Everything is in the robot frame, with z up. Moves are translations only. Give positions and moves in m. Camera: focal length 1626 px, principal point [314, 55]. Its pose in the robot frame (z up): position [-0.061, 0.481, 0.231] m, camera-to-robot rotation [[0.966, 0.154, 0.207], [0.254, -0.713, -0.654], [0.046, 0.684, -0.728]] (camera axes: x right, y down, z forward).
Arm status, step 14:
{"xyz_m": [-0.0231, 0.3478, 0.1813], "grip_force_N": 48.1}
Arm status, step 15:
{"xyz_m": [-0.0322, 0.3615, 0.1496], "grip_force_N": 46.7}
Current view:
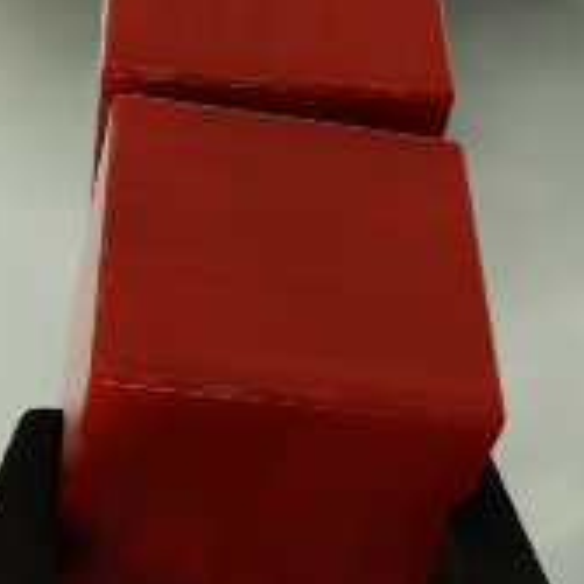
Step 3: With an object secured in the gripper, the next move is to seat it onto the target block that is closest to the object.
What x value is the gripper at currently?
-0.0322

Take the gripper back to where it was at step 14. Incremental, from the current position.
[0.0091, -0.0137, 0.0317]
